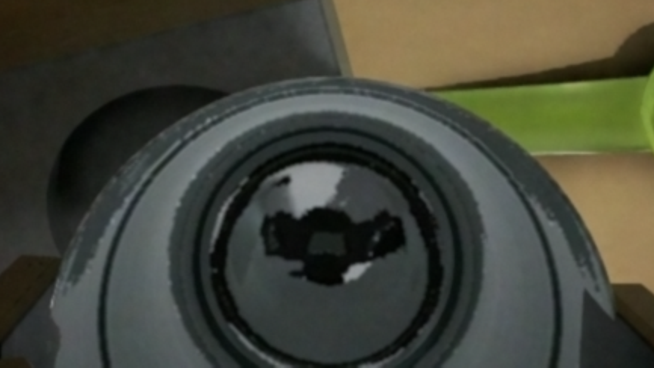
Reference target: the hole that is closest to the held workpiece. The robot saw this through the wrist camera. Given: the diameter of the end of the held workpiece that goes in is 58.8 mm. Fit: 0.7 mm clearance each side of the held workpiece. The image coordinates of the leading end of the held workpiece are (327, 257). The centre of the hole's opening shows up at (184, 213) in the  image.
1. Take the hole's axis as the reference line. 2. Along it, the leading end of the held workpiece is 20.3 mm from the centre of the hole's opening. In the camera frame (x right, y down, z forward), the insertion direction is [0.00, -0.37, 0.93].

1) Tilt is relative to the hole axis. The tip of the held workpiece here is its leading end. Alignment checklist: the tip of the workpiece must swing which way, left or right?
left
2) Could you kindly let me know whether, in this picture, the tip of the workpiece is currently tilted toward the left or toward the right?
The tip is tilted toward the right.
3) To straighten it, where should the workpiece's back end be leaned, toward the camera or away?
It should be leaned away from the camera.
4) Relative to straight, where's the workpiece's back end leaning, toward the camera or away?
It's leaning toward the camera.
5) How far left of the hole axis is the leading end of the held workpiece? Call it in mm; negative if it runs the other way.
-30.8
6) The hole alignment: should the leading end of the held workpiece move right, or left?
left
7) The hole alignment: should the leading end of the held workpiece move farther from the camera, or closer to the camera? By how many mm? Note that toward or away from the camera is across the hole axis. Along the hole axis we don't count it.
4.9 mm farther
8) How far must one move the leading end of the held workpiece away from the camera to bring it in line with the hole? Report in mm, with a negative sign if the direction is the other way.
4.9
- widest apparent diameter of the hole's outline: 277 px
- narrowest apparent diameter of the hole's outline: 243 px
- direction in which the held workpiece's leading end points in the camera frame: [-0.01, 0.01, 1.00]
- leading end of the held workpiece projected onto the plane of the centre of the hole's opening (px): (327, 211)
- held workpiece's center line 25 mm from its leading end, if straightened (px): (326, 326)
